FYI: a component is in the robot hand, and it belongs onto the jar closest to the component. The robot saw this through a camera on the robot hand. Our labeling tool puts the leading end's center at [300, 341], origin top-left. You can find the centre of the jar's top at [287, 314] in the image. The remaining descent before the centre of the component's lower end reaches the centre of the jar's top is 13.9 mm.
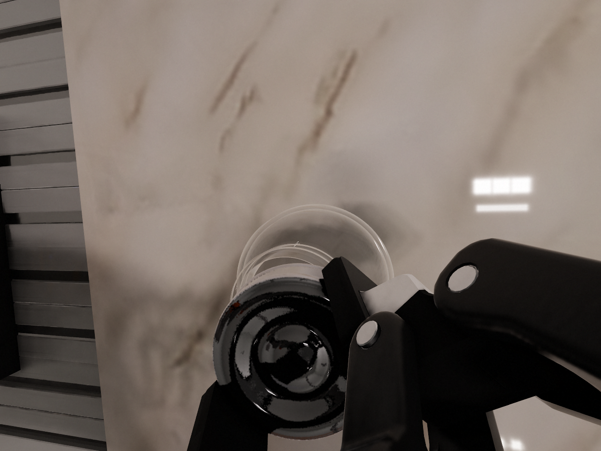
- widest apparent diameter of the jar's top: 129 px
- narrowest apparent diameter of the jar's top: 115 px
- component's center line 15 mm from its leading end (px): [293, 363]
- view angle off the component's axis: 25°
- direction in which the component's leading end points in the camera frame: [0.14, -0.11, 0.98]
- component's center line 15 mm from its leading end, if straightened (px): [287, 362]
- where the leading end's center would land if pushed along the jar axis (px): [310, 325]
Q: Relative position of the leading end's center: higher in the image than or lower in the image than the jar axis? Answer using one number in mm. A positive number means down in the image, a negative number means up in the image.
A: 3.5
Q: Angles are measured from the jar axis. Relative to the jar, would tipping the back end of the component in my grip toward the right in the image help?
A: No
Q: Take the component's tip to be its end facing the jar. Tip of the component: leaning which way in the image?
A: Left
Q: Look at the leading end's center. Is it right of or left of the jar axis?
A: right
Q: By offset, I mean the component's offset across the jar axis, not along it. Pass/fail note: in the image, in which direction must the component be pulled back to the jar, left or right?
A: Left
